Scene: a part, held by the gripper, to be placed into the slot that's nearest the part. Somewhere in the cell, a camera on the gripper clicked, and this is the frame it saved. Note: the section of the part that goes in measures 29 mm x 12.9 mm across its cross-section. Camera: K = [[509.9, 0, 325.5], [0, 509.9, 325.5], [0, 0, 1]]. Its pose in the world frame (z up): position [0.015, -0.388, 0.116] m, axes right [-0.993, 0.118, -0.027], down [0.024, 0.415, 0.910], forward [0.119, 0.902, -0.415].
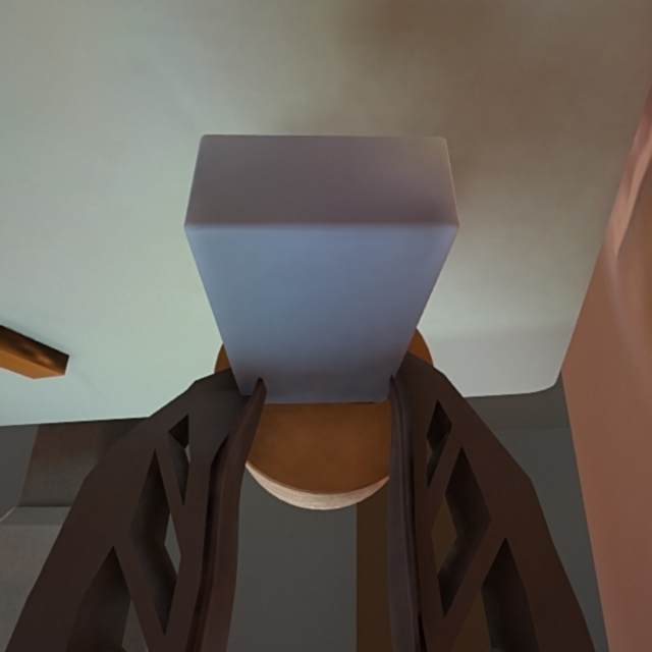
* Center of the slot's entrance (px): (325, 377)
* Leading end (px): (315, 377)
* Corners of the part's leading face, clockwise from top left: (246, 350), (382, 350), (386, 405), (243, 406)
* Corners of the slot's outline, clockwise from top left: (269, 350), (382, 354), (383, 404), (265, 401)
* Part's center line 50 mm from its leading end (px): (321, 219)
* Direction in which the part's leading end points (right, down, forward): [-0.03, 0.47, 0.88]
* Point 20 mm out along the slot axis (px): (327, 347)
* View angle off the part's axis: 22 deg
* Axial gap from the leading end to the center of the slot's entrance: 24 mm
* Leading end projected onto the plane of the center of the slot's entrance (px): (314, 408)
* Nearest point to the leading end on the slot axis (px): (327, 341)
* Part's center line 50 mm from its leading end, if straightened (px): (317, 240)

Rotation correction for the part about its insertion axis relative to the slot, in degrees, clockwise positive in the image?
+2

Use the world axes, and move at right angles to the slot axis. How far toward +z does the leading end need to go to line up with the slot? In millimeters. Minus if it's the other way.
-8

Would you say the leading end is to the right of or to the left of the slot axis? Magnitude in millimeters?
Left, 2 mm

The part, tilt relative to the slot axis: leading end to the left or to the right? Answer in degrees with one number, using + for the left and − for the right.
0

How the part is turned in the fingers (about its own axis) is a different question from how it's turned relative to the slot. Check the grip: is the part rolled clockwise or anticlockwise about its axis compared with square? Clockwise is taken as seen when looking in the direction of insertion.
Anticlockwise

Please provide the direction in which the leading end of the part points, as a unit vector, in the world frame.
[0.15, 0.99, 0.06]

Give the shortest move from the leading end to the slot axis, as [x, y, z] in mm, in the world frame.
[-2.4, 0.3, -8.2]

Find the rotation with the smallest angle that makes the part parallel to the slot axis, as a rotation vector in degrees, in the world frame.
[-3, 1, 0]

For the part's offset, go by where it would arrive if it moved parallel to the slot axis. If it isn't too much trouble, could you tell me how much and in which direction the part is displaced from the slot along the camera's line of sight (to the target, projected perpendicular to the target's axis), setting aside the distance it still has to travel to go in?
8 mm toward the camera

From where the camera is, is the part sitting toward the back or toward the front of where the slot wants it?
front

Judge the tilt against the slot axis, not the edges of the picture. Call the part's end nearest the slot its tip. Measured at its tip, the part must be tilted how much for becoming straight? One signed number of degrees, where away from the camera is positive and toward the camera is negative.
+4°
